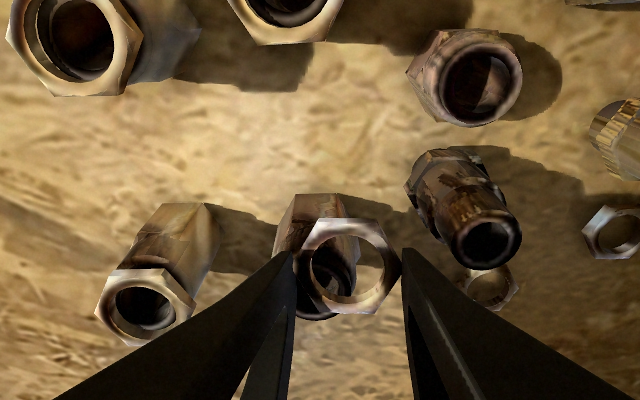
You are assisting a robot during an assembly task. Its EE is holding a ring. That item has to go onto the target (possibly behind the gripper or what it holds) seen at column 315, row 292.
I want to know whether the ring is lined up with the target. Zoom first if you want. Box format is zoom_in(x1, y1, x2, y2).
zoom_in(180, 80, 440, 340)
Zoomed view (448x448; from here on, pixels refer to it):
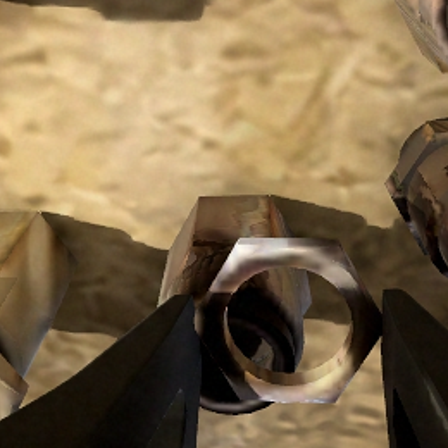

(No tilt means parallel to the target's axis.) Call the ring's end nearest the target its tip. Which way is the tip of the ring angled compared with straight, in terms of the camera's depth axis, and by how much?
Away from the camera, 9.3°

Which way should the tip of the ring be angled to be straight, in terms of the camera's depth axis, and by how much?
Toward the camera, 9.3°

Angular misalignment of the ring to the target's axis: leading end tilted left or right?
Right

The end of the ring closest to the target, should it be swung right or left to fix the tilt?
It should be swung left.

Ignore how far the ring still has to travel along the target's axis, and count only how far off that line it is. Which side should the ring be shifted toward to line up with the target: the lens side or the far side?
the far side

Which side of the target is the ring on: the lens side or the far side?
the lens side

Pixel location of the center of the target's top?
(233, 365)

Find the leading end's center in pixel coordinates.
(288, 316)

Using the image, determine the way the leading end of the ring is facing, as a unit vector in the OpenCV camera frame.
[0.08, -0.26, 0.96]

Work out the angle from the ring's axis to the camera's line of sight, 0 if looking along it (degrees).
23.6°

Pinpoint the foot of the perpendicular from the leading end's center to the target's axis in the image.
(232, 389)

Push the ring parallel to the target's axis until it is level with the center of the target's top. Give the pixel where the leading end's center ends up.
(285, 295)
